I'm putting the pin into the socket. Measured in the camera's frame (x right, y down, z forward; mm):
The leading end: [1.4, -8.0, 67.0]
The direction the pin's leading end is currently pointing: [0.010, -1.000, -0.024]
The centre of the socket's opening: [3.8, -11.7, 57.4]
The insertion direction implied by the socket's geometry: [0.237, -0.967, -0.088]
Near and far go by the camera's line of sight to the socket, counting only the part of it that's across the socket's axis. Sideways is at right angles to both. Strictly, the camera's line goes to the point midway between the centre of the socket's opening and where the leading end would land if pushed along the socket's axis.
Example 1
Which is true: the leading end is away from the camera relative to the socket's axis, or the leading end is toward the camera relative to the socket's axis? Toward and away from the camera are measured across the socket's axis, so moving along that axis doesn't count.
Away
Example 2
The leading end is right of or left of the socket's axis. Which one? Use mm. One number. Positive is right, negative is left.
-1
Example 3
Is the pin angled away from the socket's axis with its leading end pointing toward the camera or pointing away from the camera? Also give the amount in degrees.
4° away
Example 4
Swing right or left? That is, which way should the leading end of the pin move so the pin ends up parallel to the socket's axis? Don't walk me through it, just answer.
Right
